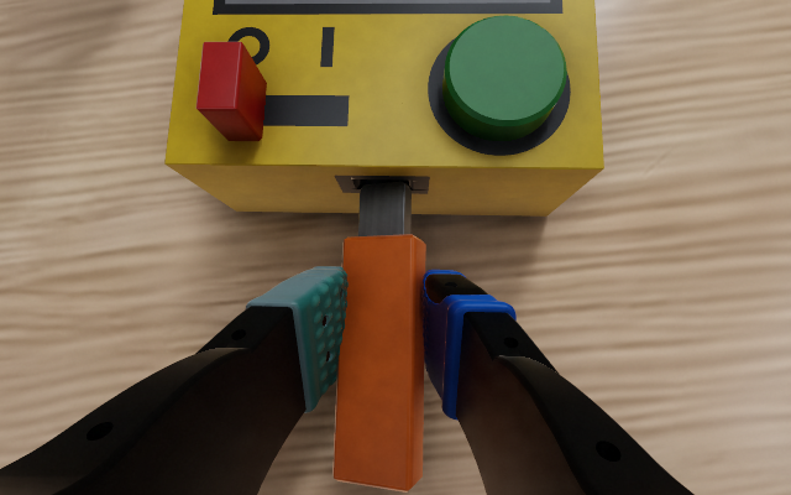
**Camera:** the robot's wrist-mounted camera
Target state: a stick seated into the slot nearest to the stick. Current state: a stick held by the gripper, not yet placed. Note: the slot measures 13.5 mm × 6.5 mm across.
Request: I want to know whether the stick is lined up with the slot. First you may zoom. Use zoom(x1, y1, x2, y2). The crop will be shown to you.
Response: zoom(280, 130, 510, 360)
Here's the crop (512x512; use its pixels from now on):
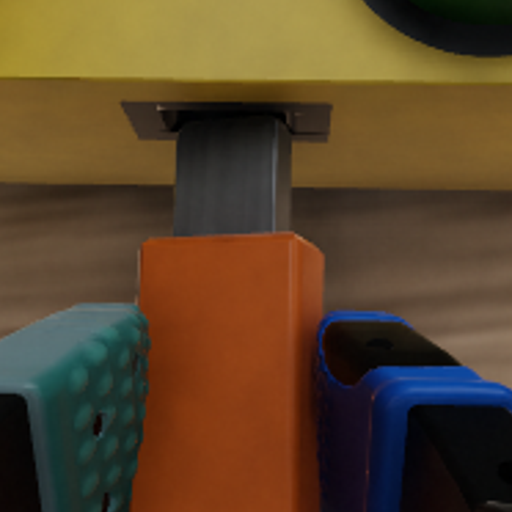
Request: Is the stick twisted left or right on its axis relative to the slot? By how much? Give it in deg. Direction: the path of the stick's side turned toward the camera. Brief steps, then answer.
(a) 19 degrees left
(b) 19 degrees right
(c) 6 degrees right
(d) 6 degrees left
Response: Across its leading end, its midline runs from [185, 127] to [285, 118]
Matched to the slot, that would run from [181, 122] to [288, 123]
So it's rolled about 19° left
So: a
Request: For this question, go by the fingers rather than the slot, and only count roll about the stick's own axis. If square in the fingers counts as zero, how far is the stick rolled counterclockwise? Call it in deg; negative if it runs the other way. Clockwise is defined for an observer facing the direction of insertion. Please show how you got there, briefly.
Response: Across its leading end, its midline runs from [185, 127] to [285, 118]
Square in the fingers, that would run from [181, 122] to [288, 123]
So it's rolled about 18° counterclockwise
So: 18
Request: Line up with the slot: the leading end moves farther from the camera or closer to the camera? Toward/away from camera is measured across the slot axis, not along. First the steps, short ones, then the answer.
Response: Leading end at [234, 122], slot at [229, 122]
Gap along the axis ≈ 0.8 mm
Pushed straight in, it lands at [234, 116]
Its miss has a component of 6.5 px closer to the camera
Scale that way ≈ 2.64 px/mm
Offset = 6.5 / 2.64 = 2.5 mm
So: Farther
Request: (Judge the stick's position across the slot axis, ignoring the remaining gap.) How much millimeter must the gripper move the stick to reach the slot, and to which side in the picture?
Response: 0.6 mm to the left
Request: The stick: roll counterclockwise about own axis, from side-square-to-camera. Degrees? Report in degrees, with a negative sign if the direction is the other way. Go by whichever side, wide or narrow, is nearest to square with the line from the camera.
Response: 22
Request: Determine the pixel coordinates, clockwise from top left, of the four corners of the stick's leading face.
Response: [175, 120], [277, 111], [292, 125], [195, 133]
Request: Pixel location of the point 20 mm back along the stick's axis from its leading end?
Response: [229, 292]
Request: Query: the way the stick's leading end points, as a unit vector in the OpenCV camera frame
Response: [0.02, -0.99, 0.16]
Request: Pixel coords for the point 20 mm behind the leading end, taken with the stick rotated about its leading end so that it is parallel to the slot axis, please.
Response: [229, 292]
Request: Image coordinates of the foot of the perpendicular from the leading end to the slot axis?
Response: [229, 129]
